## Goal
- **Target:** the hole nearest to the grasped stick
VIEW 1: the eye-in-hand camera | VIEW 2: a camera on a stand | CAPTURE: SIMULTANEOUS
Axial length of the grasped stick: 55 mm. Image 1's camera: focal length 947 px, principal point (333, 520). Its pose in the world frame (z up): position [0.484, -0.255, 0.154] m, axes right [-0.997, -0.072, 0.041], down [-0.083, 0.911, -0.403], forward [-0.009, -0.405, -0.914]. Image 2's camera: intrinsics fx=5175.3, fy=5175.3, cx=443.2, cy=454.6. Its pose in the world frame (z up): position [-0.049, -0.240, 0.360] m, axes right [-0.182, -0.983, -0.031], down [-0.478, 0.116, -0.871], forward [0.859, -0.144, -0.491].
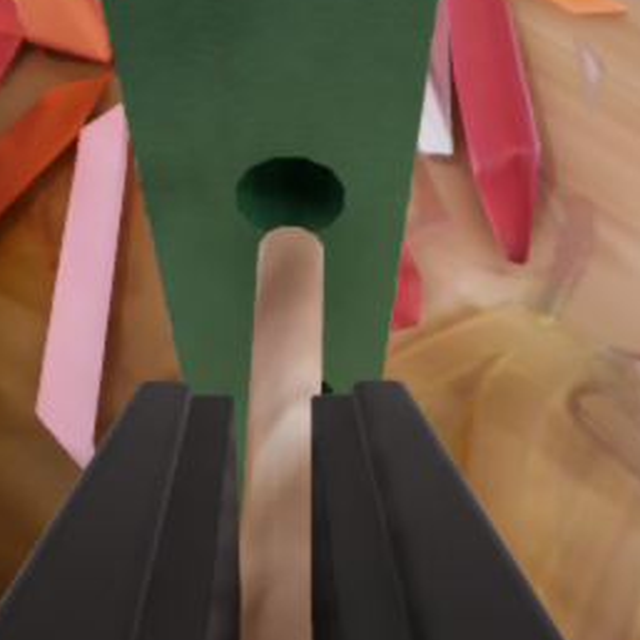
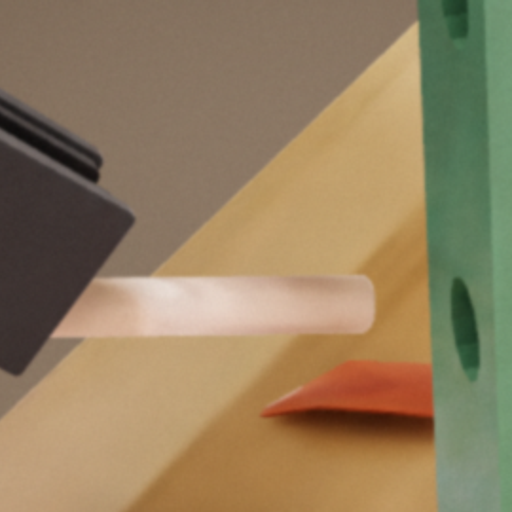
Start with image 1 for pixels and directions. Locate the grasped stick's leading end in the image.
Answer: (291, 247)
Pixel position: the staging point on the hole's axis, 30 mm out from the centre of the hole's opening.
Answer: (288, 423)
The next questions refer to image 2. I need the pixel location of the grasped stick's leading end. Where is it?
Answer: (369, 304)
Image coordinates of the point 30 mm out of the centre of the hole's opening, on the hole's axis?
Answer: (222, 367)
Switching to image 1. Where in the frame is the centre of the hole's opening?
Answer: (290, 198)
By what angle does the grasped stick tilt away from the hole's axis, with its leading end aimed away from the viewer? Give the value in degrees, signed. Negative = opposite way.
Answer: 8
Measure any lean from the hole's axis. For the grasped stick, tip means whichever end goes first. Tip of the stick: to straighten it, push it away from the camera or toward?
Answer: Toward
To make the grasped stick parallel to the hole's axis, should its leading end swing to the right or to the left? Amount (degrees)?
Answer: Left, 1°
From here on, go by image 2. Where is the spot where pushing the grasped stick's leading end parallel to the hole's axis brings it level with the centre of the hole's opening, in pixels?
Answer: (464, 289)
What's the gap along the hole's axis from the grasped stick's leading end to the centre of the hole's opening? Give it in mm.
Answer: 11.7 mm
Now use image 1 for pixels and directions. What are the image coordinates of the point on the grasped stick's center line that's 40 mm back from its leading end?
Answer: (278, 579)
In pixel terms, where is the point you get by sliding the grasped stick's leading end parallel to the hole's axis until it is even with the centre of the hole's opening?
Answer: (291, 163)
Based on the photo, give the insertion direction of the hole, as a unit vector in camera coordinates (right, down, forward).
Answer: [-0.01, -0.92, 0.40]
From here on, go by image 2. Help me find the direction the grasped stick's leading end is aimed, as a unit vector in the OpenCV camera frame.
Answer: [0.96, -0.02, 0.27]
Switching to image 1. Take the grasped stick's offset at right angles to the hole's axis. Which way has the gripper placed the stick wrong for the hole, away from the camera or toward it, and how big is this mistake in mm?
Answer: Toward the camera, 5.5 mm.
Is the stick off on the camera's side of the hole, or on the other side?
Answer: the camera's side
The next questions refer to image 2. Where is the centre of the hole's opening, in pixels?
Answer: (465, 329)
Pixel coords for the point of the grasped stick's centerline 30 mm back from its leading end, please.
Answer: (122, 306)
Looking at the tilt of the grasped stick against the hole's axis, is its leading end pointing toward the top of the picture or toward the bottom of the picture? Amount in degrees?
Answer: Down, 8°
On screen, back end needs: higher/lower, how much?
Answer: Lower, 8°
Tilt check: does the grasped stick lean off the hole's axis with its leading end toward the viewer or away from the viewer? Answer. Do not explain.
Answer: Away
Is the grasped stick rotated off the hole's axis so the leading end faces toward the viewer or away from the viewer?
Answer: Away
